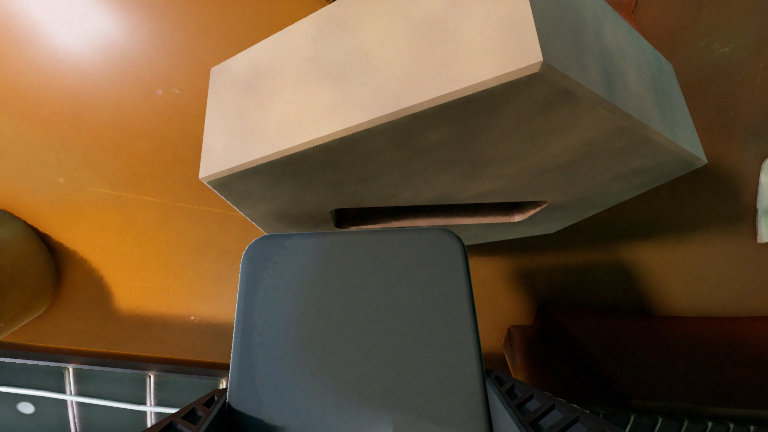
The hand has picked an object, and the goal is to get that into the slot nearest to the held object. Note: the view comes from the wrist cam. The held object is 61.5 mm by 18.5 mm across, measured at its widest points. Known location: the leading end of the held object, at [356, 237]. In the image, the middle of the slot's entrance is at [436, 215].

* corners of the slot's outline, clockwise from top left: [328, 208], [555, 200], [520, 221], [335, 229]
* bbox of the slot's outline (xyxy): [328, 200, 555, 229]
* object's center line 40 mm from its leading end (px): [360, 386]
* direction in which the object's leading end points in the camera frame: [-0.05, -0.93, 0.36]
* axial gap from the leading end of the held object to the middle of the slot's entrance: 6.7 mm
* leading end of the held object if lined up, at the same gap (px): [438, 236]
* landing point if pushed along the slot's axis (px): [355, 215]
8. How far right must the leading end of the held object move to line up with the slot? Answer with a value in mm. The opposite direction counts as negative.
25.2
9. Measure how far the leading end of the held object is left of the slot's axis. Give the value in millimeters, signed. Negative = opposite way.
25.2
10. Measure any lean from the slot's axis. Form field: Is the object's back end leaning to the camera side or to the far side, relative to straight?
The back end leans 4° to the camera side.
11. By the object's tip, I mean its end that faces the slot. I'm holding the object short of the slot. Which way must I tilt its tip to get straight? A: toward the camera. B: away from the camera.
A
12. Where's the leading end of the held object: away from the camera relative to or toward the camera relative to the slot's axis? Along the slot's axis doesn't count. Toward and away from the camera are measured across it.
toward
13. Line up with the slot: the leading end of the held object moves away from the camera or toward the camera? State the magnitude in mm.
away, 6.6 mm
